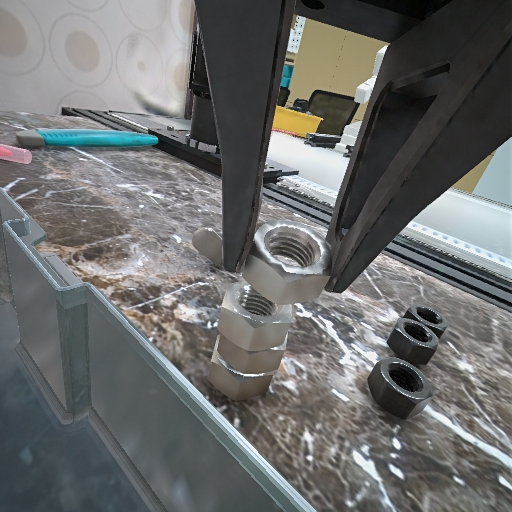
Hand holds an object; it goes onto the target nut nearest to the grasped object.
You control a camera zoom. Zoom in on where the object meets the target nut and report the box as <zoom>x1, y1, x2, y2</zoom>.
<zoom>190, 230, 360, 400</zoom>
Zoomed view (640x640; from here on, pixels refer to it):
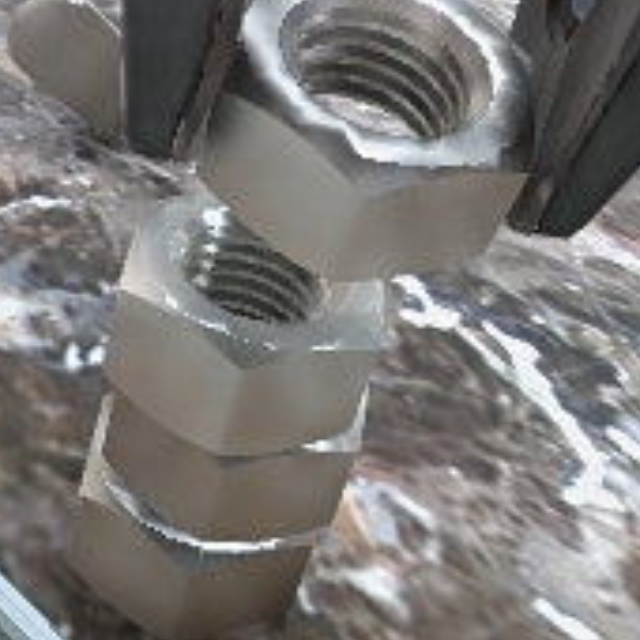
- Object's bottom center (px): [345, 165]
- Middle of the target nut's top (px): [260, 262]
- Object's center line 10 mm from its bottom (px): [379, 79]
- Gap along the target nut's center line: 14.5 mm
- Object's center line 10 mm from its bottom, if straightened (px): [377, 60]
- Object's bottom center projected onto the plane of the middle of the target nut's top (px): [303, 300]

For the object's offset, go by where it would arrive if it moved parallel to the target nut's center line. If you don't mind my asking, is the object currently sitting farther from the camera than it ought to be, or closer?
closer

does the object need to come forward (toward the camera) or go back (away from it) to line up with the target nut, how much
back, 3.7 mm

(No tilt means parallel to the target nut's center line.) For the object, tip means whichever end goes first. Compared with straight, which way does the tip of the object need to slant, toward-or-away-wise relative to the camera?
Toward the camera
